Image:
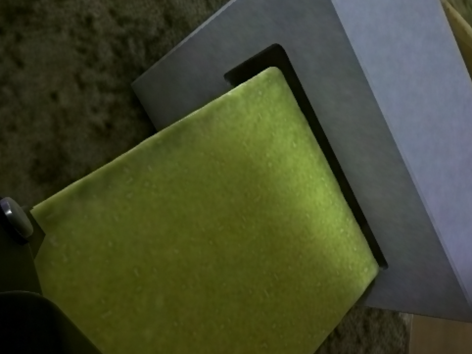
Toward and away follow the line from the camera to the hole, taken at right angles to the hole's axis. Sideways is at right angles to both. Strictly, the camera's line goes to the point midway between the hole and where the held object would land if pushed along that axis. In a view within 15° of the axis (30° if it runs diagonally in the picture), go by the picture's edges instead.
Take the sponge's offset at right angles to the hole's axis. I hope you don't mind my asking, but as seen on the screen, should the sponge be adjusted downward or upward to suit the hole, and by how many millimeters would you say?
Upward, 2 mm

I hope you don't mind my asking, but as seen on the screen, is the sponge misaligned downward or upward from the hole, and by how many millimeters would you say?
Downward, 2 mm

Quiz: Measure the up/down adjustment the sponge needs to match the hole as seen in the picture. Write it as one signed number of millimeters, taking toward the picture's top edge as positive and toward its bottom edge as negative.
+2 mm
